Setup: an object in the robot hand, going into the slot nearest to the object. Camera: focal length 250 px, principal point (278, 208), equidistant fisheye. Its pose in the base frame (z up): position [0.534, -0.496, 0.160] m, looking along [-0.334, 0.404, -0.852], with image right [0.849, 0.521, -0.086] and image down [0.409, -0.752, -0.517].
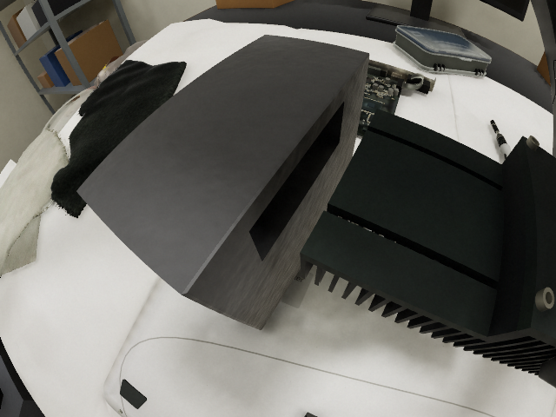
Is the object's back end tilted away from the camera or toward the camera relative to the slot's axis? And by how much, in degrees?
0 deg
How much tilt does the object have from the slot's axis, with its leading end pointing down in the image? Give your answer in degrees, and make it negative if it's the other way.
1
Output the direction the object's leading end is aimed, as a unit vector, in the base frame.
[-1.00, -0.02, -0.01]
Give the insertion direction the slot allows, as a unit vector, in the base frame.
[-1.00, 0.00, 0.00]
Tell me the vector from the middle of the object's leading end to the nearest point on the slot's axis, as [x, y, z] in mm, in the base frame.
[0.0, -0.5, -1.6]
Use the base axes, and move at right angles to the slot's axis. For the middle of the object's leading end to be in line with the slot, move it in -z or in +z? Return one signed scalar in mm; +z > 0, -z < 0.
-2
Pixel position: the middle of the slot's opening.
(307, 173)
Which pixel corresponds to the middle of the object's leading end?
(345, 184)
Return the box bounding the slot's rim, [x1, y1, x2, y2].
[249, 100, 344, 261]
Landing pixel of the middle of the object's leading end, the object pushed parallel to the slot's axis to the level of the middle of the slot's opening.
(308, 169)
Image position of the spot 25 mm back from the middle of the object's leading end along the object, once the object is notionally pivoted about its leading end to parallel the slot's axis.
(421, 219)
